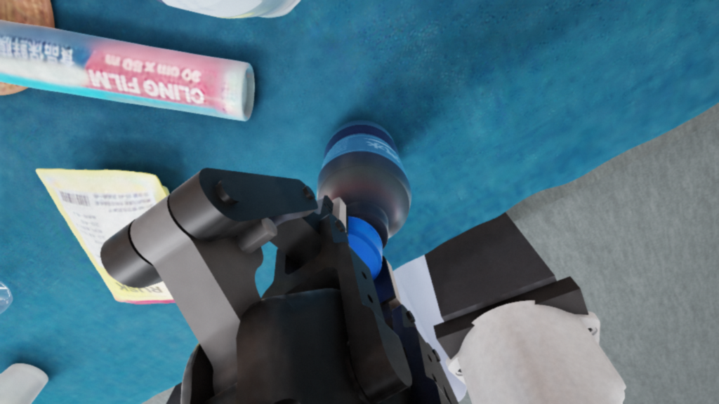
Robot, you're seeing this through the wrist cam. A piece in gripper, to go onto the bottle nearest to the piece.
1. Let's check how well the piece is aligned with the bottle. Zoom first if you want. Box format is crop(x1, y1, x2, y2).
crop(300, 180, 420, 300)
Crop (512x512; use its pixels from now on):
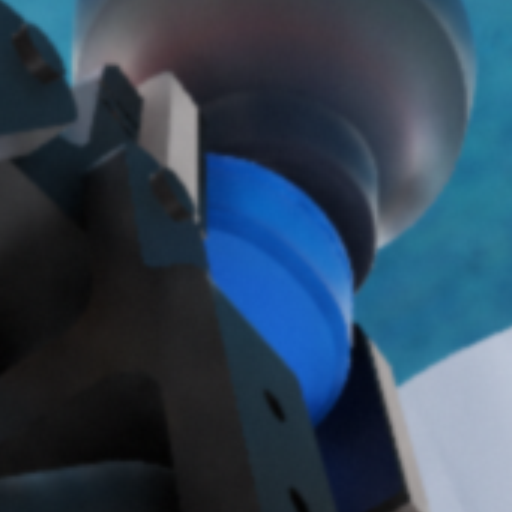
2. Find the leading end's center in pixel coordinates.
[213, 279]
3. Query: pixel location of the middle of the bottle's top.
[264, 250]
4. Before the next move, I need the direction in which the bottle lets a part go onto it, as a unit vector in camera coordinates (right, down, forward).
[0.01, -0.48, 0.88]
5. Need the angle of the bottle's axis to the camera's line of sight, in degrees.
35
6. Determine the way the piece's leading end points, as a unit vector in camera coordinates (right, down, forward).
[0.05, -0.40, 0.91]
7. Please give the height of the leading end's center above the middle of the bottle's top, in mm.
3.7
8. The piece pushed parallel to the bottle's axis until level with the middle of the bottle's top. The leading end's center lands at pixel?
[214, 261]
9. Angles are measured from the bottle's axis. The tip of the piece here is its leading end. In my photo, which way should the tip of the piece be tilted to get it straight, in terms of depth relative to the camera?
Toward the camera
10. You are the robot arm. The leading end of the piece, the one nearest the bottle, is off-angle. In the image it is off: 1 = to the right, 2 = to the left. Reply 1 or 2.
1
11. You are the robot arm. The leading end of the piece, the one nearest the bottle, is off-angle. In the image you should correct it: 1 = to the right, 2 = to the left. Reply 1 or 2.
2
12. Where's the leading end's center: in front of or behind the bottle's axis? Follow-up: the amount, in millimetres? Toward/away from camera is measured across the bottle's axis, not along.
1.9 mm behind
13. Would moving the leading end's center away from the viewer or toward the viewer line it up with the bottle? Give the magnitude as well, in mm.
1.9 mm toward
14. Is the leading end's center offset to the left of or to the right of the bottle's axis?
left
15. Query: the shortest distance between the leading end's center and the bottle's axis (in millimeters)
6.3
